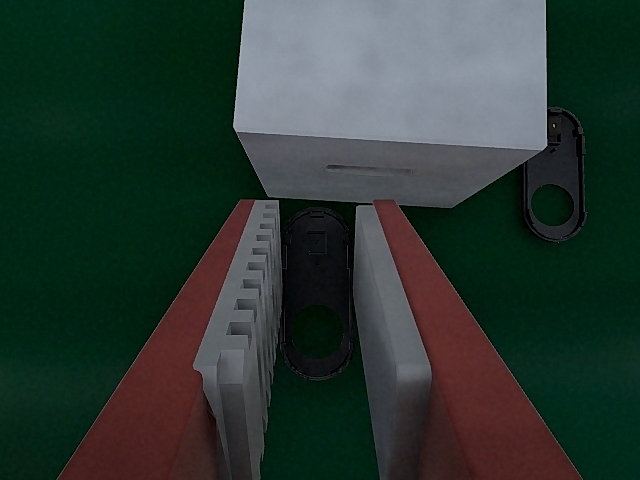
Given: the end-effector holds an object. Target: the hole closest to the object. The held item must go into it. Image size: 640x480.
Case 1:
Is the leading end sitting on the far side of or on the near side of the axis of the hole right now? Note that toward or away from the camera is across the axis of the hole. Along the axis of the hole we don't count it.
Far side
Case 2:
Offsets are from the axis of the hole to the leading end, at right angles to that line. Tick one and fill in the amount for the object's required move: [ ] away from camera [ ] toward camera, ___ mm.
Toward camera, 7.2 mm
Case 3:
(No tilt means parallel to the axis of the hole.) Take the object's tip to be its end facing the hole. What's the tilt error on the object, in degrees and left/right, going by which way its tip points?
4° left
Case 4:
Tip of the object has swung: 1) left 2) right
1
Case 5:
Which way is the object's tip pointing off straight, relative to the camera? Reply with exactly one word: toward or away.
toward
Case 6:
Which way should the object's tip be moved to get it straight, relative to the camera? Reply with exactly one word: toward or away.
away
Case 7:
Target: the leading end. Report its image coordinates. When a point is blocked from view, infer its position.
(316, 206)
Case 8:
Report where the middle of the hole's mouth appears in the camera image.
(368, 171)
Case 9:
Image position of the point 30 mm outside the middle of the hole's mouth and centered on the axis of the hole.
(360, 345)
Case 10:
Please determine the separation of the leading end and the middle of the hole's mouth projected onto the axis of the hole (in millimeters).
5.2 mm
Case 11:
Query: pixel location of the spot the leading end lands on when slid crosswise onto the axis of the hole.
(367, 200)
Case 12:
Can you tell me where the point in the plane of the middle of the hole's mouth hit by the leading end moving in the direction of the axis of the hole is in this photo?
(318, 180)
